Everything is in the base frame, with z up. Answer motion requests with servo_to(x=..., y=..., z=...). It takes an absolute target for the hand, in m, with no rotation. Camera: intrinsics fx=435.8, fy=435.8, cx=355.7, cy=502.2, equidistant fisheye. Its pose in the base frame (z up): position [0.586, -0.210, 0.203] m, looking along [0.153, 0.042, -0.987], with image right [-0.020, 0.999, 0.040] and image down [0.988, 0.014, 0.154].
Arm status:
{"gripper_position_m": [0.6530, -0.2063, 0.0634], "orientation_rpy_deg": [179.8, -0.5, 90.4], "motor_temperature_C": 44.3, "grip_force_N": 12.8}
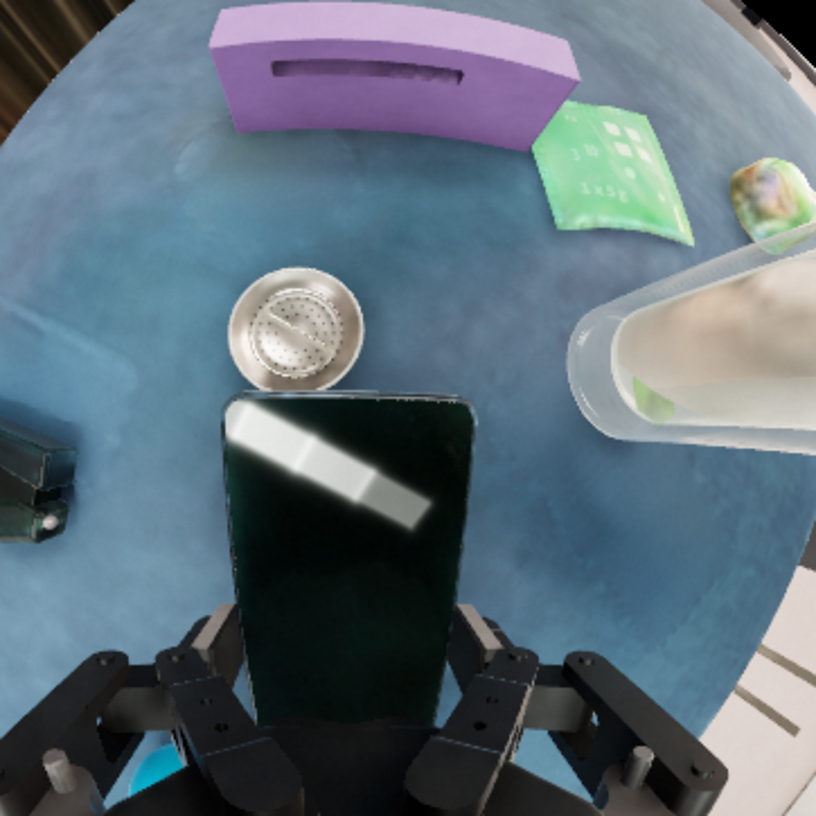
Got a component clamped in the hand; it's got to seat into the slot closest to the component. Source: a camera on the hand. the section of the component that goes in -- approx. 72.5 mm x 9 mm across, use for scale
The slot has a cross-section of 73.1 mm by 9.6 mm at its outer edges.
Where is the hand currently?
[0.6530, -0.2063, 0.0634]
